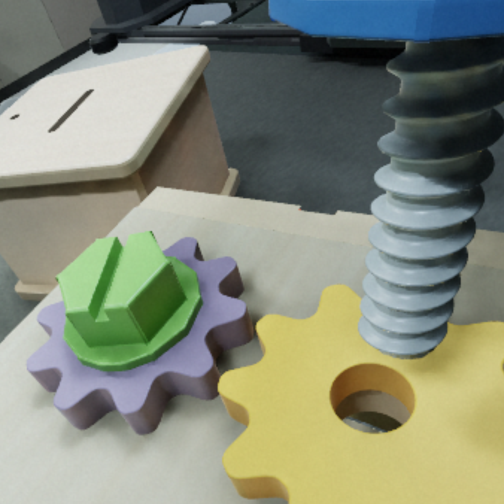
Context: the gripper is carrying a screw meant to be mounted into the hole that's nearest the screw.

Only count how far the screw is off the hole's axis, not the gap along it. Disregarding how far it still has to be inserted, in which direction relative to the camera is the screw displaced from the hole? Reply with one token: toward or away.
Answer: away

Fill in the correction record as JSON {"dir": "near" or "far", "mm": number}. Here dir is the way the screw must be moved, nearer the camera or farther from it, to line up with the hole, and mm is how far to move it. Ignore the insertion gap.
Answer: {"dir": "near", "mm": 2.7}

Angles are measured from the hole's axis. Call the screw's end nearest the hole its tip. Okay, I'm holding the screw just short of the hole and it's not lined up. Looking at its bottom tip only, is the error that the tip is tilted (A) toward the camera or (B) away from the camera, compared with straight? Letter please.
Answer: A

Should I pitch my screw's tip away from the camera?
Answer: Yes.

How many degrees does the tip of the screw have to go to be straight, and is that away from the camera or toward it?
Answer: 7°, away from the camera

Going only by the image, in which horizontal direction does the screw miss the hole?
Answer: Rightward

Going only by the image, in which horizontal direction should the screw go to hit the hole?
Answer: Leftward

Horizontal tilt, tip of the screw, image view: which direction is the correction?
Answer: Right

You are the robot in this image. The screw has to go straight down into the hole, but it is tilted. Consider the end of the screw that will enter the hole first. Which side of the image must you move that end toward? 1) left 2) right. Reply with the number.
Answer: 2

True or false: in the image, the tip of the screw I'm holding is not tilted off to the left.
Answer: False
